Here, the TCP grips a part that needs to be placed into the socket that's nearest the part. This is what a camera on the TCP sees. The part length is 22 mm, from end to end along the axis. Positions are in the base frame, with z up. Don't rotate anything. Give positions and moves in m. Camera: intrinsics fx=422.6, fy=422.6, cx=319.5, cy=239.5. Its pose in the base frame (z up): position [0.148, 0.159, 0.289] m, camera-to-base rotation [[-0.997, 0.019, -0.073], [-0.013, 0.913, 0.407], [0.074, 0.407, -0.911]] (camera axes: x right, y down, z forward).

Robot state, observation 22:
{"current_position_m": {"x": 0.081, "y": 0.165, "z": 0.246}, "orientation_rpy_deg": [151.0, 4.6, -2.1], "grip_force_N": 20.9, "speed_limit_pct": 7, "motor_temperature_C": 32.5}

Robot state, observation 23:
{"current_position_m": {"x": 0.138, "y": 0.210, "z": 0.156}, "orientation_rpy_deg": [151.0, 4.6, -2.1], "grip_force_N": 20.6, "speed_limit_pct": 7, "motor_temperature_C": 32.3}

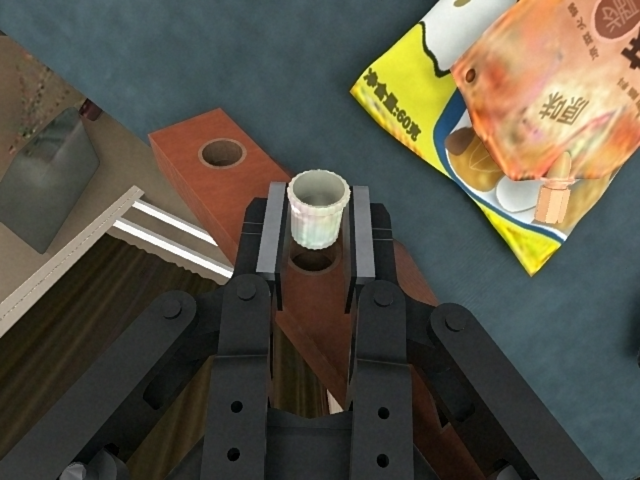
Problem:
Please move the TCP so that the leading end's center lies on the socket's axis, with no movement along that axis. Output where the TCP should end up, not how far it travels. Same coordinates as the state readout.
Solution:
{"x": 0.138, "y": 0.209, "z": 0.154}
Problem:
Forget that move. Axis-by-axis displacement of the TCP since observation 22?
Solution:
{"x": 0.057, "y": 0.045, "z": -0.090}
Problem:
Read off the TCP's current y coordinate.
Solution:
0.210
